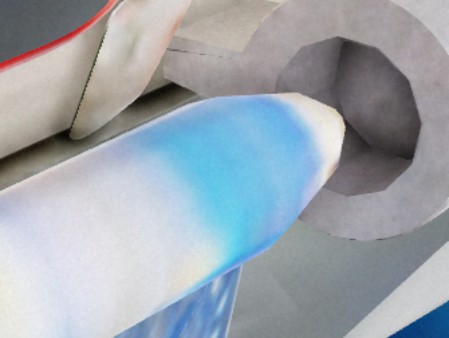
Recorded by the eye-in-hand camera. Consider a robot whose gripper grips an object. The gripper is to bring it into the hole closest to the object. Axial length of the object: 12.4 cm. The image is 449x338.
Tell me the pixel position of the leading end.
(328, 124)
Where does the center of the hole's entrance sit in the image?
(342, 118)
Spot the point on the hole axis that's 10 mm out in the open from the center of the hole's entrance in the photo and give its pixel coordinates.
(306, 137)
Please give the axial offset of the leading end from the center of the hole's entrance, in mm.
3 mm
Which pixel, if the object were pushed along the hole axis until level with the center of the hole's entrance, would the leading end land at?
(341, 118)
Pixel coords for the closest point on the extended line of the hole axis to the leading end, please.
(330, 125)
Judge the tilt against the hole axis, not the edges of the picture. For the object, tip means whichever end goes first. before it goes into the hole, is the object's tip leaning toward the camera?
yes
